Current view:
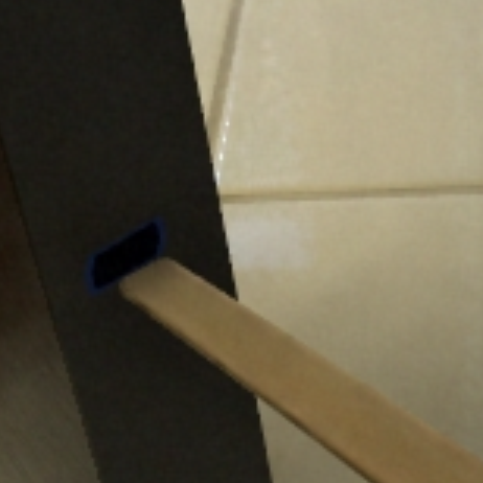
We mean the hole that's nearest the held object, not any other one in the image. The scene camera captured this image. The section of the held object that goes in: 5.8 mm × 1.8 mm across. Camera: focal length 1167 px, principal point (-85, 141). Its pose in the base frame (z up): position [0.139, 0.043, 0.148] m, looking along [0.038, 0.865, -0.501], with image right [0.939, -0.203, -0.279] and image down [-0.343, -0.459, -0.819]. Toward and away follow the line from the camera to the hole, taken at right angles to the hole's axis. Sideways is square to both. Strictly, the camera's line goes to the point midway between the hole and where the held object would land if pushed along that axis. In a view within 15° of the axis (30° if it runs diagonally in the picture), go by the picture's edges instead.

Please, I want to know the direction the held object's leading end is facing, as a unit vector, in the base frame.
[-0.14, 0.97, -0.19]
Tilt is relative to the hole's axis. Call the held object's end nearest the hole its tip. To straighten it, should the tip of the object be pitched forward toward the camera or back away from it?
The tip should be pitched forward toward the camera.
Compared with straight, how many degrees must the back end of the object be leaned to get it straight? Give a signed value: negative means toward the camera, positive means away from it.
+13°
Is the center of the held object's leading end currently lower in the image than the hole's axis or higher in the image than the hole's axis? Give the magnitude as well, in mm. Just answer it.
Lower, 0.4 mm
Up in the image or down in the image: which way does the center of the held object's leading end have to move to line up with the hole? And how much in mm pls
Up, 0.4 mm
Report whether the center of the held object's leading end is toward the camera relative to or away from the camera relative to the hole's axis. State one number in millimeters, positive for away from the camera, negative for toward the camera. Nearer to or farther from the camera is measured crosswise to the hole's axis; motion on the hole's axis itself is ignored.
-0.1
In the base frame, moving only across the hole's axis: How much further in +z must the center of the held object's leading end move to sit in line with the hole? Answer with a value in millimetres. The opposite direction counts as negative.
0.1
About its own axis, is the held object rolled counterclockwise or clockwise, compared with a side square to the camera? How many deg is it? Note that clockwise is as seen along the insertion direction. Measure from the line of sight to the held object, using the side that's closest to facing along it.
Clockwise, 27°
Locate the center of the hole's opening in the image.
(126, 256)
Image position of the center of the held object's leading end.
(143, 274)
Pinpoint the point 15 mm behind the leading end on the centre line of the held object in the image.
(232, 343)
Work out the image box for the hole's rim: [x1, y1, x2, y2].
[92, 223, 159, 288]
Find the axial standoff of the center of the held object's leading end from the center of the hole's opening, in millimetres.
3.1 mm
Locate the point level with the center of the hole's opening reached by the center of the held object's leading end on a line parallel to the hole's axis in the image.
(122, 259)
